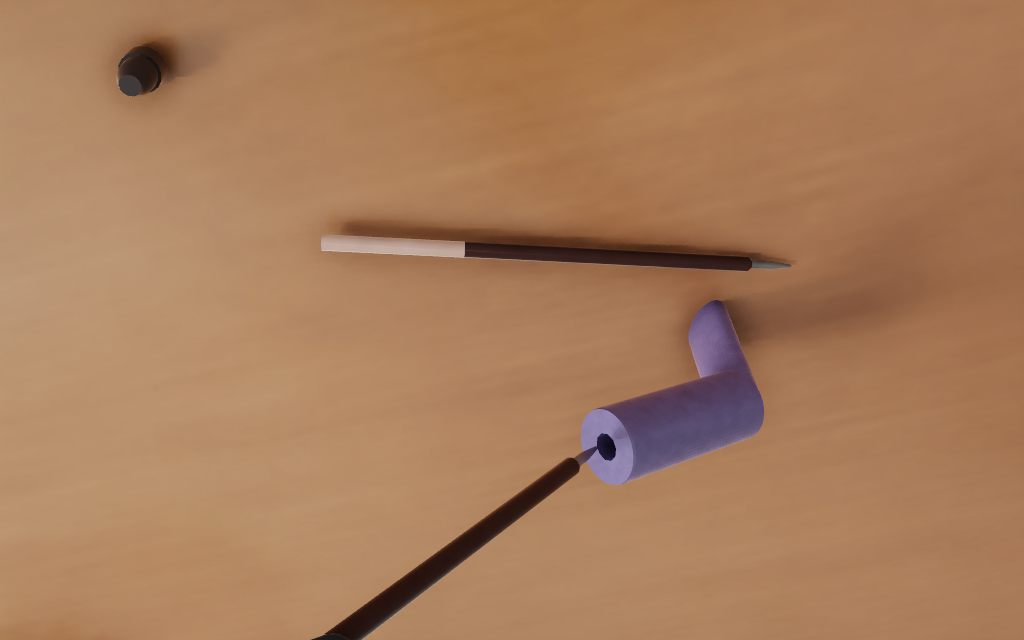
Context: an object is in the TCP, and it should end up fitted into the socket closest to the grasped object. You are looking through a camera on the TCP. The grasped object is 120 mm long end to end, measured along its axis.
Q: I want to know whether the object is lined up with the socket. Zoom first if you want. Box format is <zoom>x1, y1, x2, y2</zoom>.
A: <zoom>460, 330, 660, 530</zoom>
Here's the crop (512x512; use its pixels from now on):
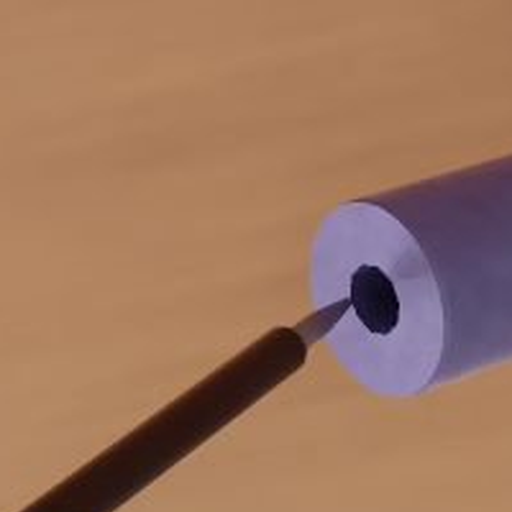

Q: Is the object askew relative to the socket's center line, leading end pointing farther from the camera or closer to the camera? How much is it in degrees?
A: Farther, 20°

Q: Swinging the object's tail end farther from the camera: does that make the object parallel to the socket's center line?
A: Yes

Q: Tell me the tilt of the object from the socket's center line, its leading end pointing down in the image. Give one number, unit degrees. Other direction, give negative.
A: -10

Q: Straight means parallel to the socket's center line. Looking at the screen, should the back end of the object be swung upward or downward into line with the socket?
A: upward

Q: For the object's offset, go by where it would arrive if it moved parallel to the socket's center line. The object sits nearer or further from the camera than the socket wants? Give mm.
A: Nearer, 2 mm.

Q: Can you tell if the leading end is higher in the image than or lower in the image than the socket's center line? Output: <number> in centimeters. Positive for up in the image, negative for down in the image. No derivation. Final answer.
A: 0.1
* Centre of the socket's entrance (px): (374, 299)
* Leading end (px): (351, 299)
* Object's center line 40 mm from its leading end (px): (99, 487)
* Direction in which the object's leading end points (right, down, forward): [0.51, -0.22, 0.83]
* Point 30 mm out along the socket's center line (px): (87, 393)
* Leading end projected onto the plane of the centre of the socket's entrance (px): (386, 288)
